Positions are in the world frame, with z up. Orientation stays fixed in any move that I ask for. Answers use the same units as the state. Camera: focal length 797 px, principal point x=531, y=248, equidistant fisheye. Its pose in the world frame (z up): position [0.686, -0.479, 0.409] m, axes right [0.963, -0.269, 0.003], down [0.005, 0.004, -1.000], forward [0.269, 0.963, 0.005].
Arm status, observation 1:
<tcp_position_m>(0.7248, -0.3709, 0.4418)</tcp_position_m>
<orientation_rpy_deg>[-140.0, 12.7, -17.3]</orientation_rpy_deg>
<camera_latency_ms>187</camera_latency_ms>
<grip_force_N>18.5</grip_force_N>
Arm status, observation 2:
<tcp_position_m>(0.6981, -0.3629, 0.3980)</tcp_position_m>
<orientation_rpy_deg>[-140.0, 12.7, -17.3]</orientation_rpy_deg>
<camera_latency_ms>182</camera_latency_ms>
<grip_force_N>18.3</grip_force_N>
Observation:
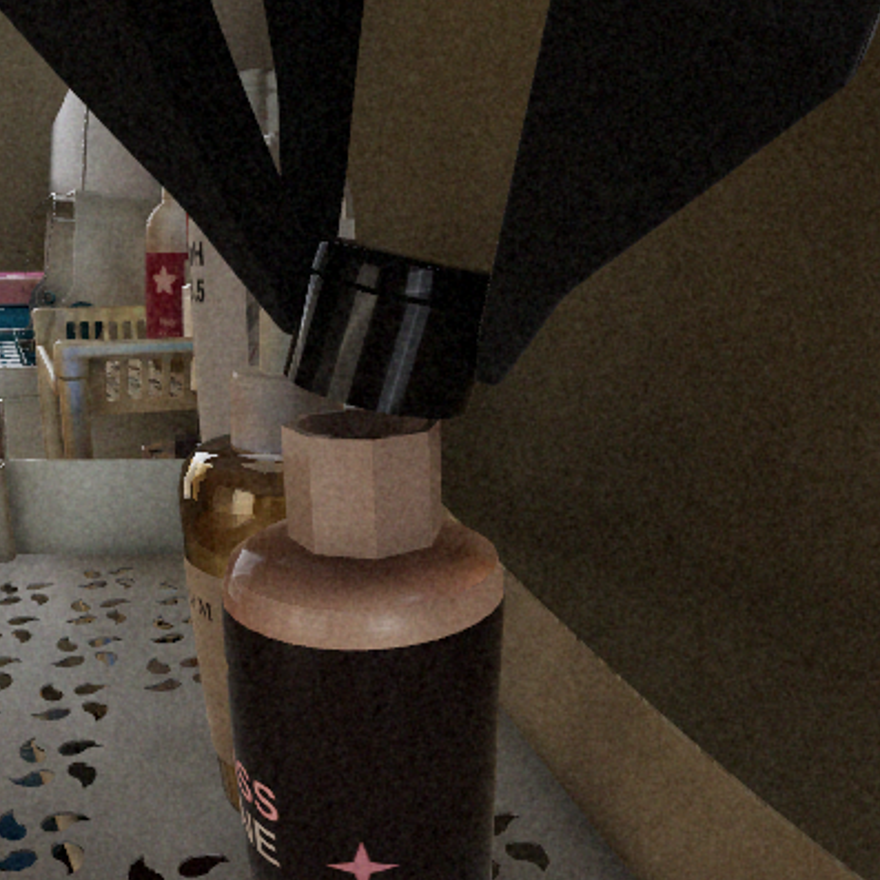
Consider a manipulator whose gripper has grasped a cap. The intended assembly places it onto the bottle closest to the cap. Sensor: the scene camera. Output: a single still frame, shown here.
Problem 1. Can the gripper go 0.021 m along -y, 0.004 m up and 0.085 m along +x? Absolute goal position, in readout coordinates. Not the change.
(0.7831, -0.3839, 0.4020)

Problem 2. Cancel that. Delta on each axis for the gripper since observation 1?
(-0.0267, 0.0080, -0.0438)
